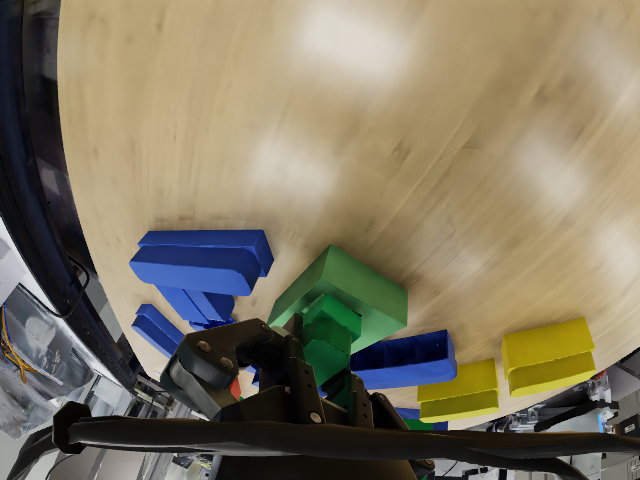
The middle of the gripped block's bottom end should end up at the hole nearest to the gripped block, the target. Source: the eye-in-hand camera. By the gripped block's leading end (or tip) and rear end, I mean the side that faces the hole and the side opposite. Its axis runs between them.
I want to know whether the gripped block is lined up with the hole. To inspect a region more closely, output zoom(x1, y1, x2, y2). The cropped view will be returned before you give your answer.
zoom(240, 230, 420, 410)
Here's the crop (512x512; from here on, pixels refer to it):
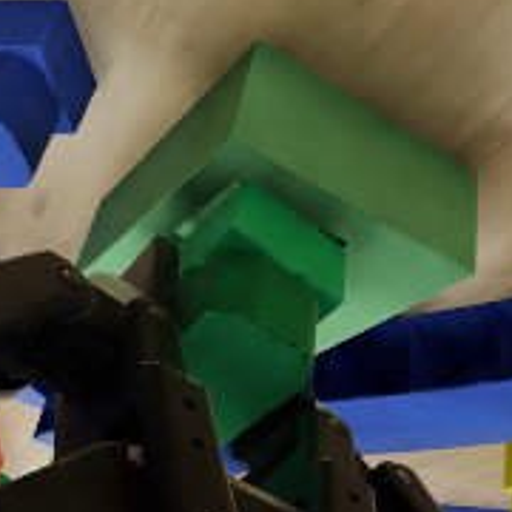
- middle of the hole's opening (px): [223, 263]
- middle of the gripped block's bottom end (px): [216, 289]
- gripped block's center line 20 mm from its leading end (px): [203, 343]
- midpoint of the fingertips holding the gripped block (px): [203, 313]
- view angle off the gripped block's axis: 42 degrees
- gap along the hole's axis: 12 mm
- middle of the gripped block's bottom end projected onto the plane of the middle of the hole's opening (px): [226, 251]
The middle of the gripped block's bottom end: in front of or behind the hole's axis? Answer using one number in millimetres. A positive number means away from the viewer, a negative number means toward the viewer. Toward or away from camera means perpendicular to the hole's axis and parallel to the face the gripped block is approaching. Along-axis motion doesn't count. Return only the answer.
-6
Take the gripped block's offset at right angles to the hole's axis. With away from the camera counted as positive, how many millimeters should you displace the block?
6 mm
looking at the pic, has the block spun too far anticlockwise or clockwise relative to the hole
clockwise
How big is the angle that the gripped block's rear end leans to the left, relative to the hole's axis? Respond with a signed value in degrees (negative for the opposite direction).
0
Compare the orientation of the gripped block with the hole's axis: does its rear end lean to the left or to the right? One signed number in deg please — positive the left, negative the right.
0
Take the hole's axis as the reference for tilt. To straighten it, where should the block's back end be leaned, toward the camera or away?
It should be leaned away from the camera.
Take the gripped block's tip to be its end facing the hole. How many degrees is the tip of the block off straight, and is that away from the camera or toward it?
19°, away from the camera
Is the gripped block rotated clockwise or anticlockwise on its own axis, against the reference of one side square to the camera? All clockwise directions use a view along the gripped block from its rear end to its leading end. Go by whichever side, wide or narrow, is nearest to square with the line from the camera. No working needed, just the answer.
clockwise
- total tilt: 19 degrees
